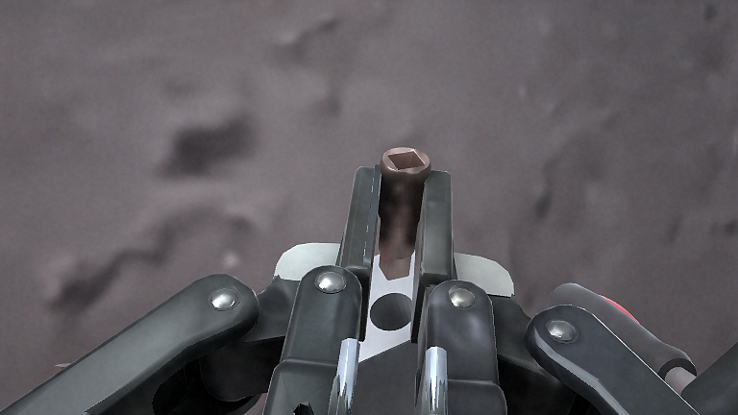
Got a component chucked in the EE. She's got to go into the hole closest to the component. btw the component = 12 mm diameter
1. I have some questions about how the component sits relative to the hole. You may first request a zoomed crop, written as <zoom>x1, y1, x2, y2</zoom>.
<zoom>220, 80, 530, 390</zoom>
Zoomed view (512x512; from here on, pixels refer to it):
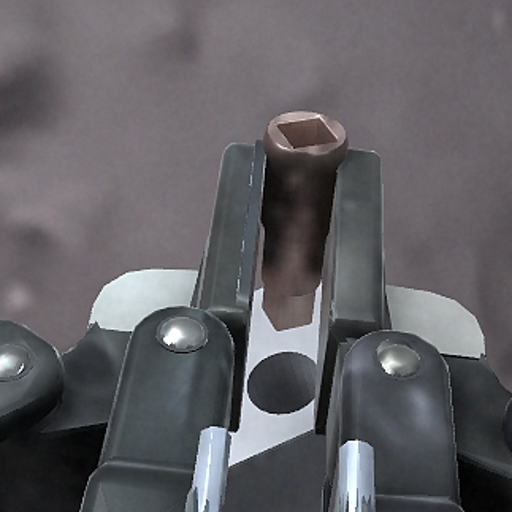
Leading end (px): (286, 316)
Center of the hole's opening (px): (283, 382)
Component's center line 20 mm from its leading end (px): (297, 213)
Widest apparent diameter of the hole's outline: 76 px
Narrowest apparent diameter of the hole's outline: 61 px
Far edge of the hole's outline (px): (275, 353)
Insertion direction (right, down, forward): [0.20, 0.69, 0.70]
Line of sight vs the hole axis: 37°
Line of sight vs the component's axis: 49°
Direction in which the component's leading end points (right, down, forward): [-0.06, 0.81, 0.58]
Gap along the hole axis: 21.4 mm
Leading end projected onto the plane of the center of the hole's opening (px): (308, 395)
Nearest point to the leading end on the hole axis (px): (260, 304)
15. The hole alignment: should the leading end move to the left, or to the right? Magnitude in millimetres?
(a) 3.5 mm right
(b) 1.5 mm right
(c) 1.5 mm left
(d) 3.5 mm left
d
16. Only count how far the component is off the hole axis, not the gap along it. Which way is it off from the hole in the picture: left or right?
Right
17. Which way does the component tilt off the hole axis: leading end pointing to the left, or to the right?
Left
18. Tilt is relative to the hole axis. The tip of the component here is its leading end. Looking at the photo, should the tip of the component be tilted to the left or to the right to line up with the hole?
To the right.
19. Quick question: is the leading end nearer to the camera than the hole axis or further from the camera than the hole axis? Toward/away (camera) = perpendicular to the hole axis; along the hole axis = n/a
Nearer
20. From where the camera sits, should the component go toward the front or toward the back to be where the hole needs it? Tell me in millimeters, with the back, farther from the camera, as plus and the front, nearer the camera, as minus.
+4.1 mm
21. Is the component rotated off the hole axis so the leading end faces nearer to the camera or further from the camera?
Nearer
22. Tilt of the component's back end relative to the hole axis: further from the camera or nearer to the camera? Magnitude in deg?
7° further
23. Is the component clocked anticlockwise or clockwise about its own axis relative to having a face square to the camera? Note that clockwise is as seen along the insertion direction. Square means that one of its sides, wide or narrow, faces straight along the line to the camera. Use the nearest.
Anticlockwise
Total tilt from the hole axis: 18°
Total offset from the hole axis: 5.4 mm
